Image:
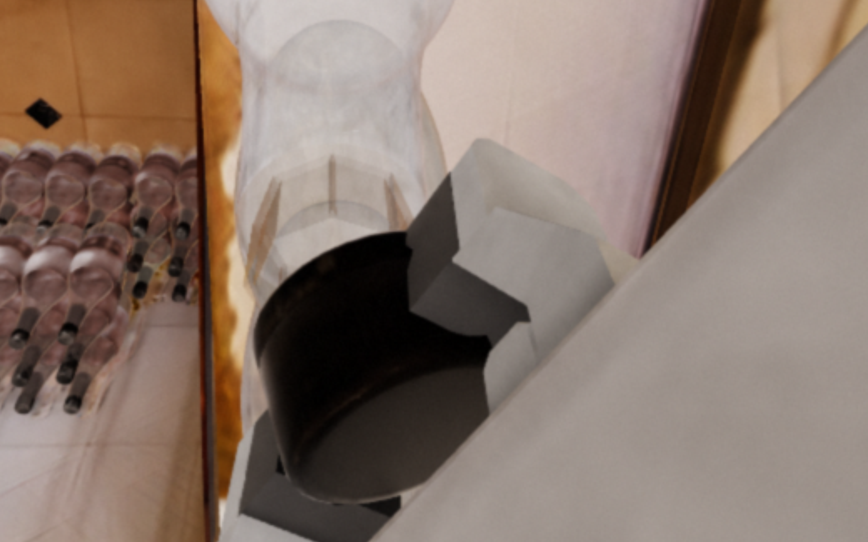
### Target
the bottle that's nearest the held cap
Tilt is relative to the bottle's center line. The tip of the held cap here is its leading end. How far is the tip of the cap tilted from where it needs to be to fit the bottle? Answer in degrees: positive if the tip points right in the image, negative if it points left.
-16.0°
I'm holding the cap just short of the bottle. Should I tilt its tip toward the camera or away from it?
Away from the camera.
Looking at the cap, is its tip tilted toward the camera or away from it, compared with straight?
toward
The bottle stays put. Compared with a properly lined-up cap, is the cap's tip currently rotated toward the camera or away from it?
The tip is rotated 11.6° toward the camera.
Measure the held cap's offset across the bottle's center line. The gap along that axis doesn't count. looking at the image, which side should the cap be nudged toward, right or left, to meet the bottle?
left
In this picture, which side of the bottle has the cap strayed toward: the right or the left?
It has strayed toward the right.
